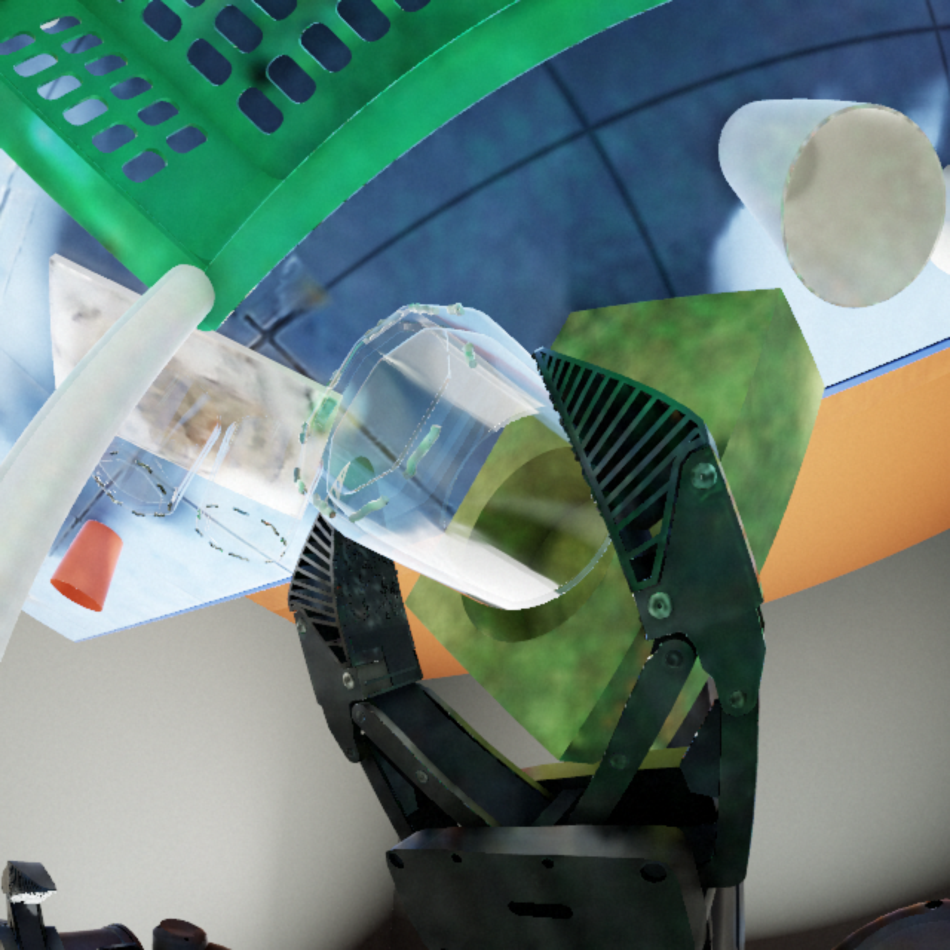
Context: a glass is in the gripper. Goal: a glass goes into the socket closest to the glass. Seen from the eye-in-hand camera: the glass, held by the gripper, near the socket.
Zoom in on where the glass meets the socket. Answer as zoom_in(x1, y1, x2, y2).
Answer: zoom_in(210, 230, 710, 730)
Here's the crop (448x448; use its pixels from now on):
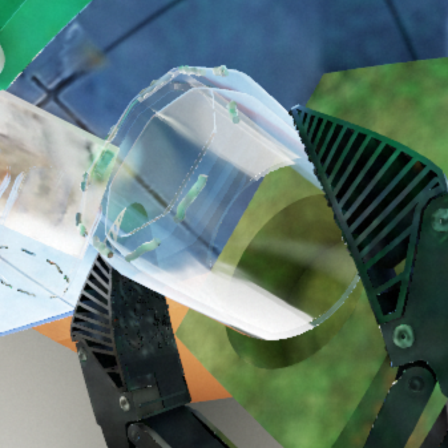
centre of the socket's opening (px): (289, 276)
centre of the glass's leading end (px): (280, 243)
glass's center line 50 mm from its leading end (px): (191, 183)
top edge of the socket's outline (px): (339, 196)
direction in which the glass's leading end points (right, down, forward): [0.60, 0.40, 0.69]
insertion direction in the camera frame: [0.72, 0.48, 0.49]
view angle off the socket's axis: 50.5 deg
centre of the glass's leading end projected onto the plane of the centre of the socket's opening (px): (301, 257)
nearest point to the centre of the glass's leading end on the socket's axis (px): (268, 263)

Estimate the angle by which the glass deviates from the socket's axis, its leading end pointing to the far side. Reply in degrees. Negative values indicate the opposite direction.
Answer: 14.3

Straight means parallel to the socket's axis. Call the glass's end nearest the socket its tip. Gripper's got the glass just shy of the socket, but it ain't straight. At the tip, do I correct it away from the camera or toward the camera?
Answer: Toward

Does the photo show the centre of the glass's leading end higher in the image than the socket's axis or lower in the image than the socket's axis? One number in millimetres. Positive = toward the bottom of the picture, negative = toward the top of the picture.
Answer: -9.0

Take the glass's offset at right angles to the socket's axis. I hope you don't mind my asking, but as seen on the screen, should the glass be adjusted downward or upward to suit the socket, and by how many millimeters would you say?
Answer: Downward, 9.0 mm
